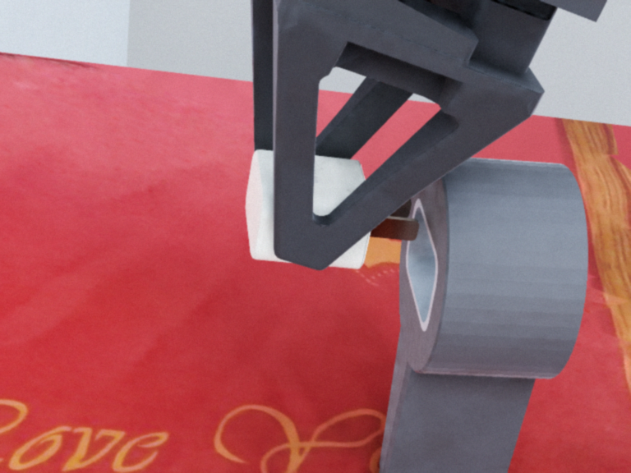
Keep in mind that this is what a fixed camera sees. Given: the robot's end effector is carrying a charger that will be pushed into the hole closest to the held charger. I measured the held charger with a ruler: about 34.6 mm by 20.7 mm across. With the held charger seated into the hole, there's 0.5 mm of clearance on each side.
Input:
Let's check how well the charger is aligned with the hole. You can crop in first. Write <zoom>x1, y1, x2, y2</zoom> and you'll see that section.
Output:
<zoom>140, 50, 470, 380</zoom>
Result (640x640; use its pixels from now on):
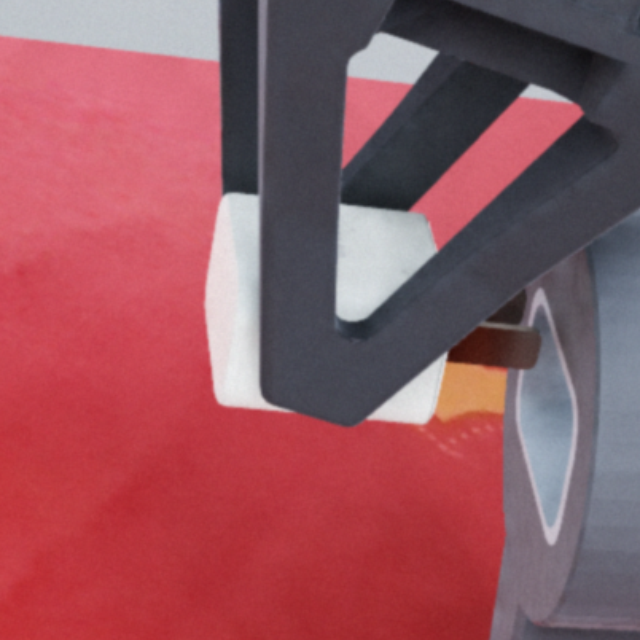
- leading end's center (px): (531, 327)
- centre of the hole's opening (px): (545, 413)
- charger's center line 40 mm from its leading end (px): (261, 300)
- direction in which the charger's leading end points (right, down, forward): [0.98, 0.10, 0.17]
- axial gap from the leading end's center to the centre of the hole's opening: 3.3 mm
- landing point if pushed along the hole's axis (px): (552, 329)
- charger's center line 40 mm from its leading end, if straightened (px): (259, 310)

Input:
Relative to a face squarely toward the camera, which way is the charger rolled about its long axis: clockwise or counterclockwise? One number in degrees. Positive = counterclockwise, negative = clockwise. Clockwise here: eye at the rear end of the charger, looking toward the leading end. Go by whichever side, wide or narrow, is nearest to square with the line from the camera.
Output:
-28

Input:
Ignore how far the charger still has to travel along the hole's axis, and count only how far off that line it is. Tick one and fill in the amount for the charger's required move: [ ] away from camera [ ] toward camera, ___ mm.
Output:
Away from camera, 1.7 mm

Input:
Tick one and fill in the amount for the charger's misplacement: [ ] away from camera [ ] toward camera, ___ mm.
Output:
Toward camera, 1.7 mm

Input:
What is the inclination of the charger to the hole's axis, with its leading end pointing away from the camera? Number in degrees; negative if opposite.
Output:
+2

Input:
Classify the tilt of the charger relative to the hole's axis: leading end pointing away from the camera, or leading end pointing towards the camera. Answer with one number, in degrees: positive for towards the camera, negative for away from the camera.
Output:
-2

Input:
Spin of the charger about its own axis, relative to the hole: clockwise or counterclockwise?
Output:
counterclockwise

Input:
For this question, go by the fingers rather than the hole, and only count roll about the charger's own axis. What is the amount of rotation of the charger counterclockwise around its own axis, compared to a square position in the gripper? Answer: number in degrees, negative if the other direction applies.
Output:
-1

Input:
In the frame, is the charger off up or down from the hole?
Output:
up

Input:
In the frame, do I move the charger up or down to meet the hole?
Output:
down
